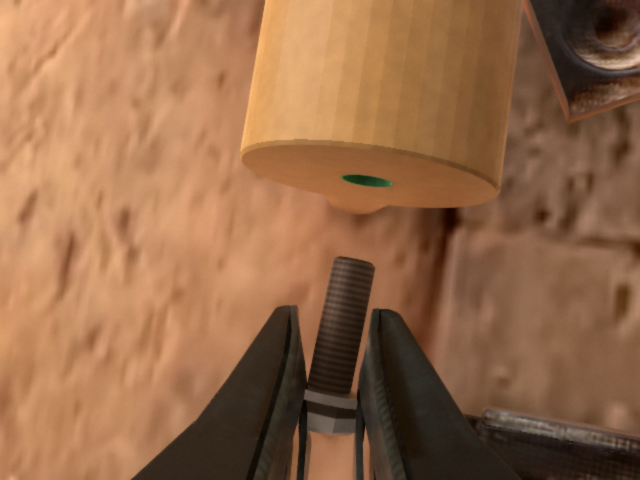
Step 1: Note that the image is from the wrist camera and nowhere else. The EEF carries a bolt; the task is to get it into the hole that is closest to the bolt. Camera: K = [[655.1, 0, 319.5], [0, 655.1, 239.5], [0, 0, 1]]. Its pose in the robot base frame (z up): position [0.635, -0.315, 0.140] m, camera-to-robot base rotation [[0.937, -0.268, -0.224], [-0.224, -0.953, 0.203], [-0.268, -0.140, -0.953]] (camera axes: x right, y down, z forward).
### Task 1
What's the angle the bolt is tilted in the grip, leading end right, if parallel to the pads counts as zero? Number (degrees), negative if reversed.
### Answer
10
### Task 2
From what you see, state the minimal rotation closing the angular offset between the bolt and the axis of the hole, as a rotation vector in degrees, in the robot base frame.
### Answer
[1, 0, 3]
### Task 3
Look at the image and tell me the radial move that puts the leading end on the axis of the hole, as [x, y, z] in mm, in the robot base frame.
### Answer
[-0.3, 0.1, -1.9]
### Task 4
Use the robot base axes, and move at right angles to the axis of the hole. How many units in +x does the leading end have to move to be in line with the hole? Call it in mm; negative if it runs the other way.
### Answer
-0.3
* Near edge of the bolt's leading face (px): (354, 258)
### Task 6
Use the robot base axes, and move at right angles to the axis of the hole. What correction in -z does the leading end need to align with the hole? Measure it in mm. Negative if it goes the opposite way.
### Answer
1.9
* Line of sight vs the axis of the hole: 78 deg
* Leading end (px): (354, 259)
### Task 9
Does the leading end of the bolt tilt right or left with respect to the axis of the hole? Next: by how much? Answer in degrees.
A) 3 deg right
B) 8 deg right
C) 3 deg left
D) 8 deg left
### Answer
A
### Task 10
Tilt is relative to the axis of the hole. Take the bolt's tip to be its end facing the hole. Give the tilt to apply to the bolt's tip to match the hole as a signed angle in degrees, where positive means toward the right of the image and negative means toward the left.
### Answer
-3°
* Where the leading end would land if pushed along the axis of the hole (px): (366, 178)
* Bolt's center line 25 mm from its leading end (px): (322, 419)
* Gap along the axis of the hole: 13.1 mm
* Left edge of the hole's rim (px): (342, 177)
